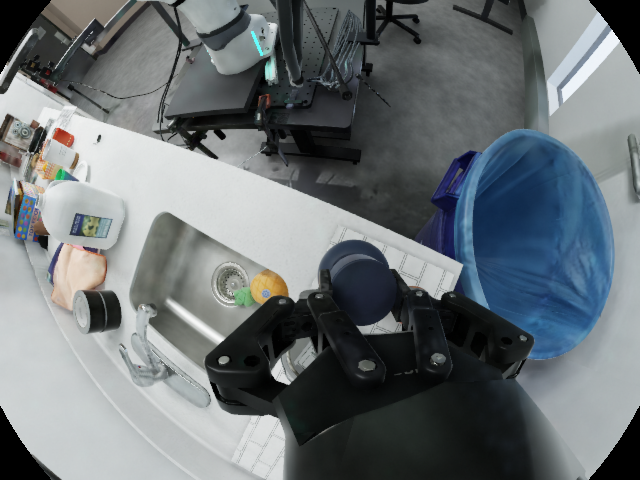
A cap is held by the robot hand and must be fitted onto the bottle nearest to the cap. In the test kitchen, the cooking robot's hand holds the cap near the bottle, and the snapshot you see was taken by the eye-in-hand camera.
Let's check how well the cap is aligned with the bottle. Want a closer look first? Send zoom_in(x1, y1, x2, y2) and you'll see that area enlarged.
zoom_in(300, 210, 410, 320)
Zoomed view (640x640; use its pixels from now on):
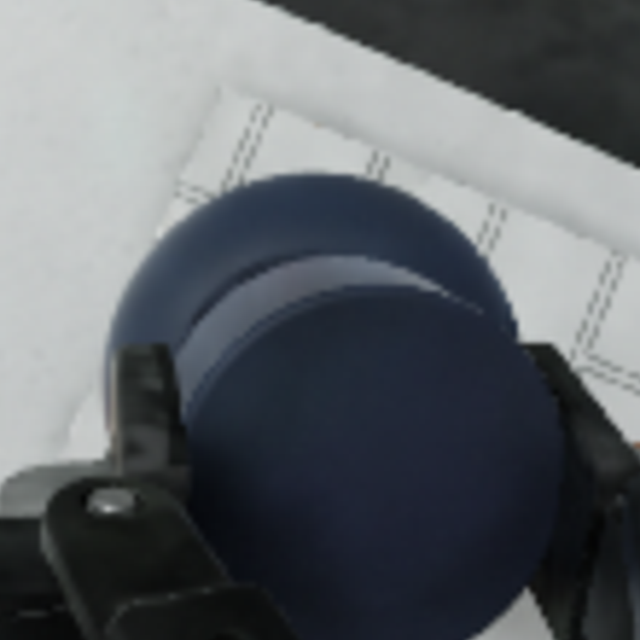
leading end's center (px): (332, 428)
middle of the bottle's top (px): (305, 385)
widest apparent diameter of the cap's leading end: 348 px
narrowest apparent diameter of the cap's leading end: 330 px
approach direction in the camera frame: [0.16, 0.13, 0.98]
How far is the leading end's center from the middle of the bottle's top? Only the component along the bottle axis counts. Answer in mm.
Unclear from nearly end-on: about 7 to 28 mm. A look from the side would settle it.
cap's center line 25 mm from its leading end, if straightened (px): (331, 438)
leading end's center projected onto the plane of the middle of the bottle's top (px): (333, 422)
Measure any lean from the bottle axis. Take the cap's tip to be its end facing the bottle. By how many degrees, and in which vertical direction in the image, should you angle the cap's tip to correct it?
11° down
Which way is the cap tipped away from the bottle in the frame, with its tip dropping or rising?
rising
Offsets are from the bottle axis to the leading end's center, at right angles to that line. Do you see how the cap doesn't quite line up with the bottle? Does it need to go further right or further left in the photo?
It needs to go further left.
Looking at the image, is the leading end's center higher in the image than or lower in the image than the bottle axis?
lower
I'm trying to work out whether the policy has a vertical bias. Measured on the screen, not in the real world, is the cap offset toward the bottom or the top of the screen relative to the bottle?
Bottom
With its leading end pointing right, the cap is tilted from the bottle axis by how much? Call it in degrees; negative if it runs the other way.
-9
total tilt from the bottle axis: 14 degrees
